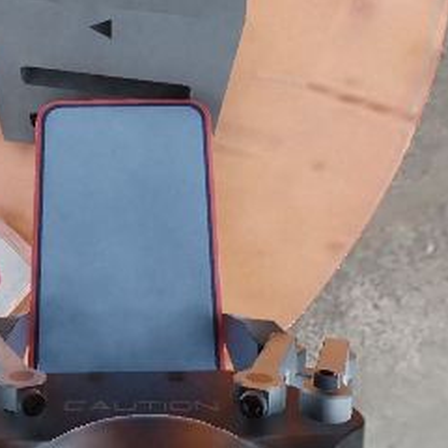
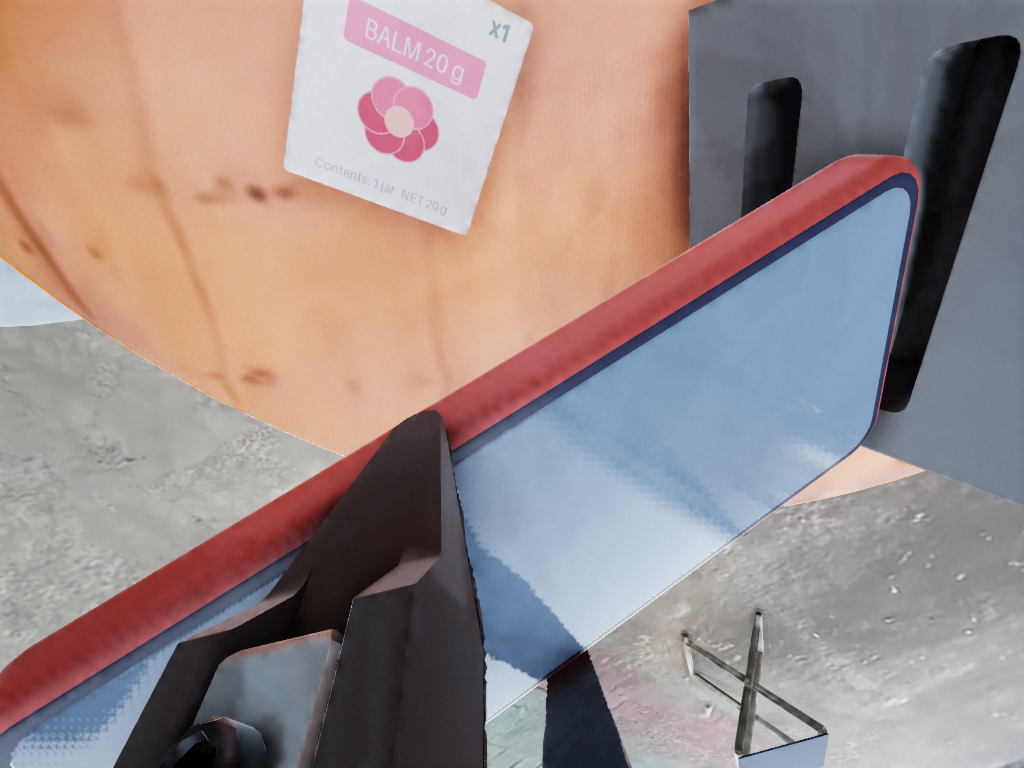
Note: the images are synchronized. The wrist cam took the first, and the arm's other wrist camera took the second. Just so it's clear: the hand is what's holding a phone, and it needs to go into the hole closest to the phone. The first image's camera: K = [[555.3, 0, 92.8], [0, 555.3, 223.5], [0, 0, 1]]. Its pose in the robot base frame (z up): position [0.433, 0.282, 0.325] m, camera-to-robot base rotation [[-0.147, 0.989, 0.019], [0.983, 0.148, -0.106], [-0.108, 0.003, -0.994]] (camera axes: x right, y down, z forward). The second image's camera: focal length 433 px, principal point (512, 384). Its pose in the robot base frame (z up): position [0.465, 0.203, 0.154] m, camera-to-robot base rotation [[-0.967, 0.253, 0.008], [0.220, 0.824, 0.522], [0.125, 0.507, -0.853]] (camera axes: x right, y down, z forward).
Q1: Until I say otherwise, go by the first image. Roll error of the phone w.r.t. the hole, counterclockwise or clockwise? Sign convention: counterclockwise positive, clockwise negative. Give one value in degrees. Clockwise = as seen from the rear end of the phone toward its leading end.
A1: -0.8
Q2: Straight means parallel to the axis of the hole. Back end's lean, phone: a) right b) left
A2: a
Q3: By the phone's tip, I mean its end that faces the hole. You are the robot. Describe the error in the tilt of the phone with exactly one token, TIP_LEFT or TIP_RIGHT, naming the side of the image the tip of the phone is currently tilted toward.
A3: TIP_LEFT
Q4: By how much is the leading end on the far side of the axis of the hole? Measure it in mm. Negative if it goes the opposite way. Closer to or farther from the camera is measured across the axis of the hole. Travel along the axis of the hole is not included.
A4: 1.2
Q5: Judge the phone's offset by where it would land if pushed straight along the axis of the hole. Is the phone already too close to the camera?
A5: No
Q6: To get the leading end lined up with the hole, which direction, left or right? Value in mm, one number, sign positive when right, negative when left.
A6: -9.8
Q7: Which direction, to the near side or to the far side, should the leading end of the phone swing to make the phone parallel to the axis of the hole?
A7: Far side
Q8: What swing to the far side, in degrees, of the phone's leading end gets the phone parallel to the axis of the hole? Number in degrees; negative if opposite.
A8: 10.0
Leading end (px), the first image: (122, 103)
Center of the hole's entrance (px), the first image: (104, 84)
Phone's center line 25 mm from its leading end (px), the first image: (123, 154)
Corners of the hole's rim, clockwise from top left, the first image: (19, 65), (193, 86), (189, 104), (22, 83)
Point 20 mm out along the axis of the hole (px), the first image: (97, 119)
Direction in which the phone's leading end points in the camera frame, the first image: [0.00, -0.96, 0.27]
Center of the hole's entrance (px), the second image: (914, 263)
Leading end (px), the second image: (874, 314)
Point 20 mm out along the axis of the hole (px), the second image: (870, 298)
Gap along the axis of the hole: 7.5 mm
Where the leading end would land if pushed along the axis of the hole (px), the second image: (889, 302)
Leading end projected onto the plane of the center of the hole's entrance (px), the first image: (125, 91)
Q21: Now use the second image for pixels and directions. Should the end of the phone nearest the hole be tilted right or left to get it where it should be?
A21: left
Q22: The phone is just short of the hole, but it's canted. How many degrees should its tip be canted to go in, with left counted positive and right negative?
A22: +6.9°
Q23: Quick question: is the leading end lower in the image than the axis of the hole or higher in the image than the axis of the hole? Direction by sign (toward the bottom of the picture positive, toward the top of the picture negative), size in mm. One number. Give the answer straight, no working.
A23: 9.8
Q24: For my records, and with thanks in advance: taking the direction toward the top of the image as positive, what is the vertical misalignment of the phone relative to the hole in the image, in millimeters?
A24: -9.8 mm
